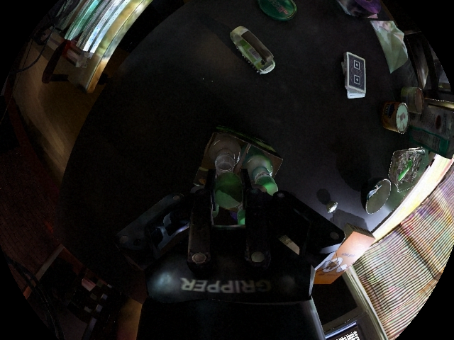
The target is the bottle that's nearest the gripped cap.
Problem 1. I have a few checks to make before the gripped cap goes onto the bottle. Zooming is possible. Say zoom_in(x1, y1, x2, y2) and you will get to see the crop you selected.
zoom_in(190, 140, 290, 240)
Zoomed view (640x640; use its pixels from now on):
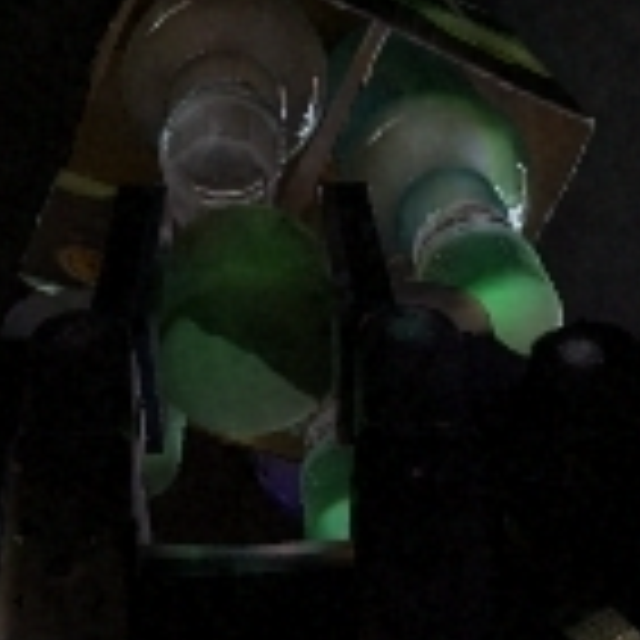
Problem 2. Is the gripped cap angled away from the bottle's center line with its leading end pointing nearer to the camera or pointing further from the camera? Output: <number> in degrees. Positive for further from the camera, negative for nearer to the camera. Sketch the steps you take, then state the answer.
If it were straight, the gripped cap would be seen about 27° from end-on
It's seen about 31° from end-on
Its back end leans 31 - 27 = 4° further from the camera, so its leading end points nearer to the camera
So: -4
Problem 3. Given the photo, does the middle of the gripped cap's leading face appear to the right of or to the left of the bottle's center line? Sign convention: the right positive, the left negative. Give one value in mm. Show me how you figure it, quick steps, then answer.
Leading end at [245, 276], bottle at [219, 189]
Gap along the axis ≈ 29.4 mm
Pushed straight on, it lands at [244, 200]
Its miss has a component of 24.8 px to the right
Scale that way ≈ 5.74 px/mm
Offset = 24.8 / 5.74 = 4.3 mm
So: 4.3
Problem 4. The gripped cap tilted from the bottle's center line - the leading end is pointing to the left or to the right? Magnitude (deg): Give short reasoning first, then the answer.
Leading end at [245, 276]
20 mm back along its center line: [245, 353]
If it were straight, that would be at [246, 344]
The difference has a component of 0.2 px to the left
At about 7.55 px/mm, that's 0.2 / 7.55 = 0.0 mm
Its back end leans asin(0.0 / 20) = 0° that way
So: 0°
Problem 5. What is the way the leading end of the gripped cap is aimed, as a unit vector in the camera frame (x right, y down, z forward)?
[0.00, -0.44, 0.90]
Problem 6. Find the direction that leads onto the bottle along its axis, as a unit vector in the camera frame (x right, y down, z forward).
[0.00, -0.38, 0.93]
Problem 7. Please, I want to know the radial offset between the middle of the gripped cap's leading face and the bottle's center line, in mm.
4.7
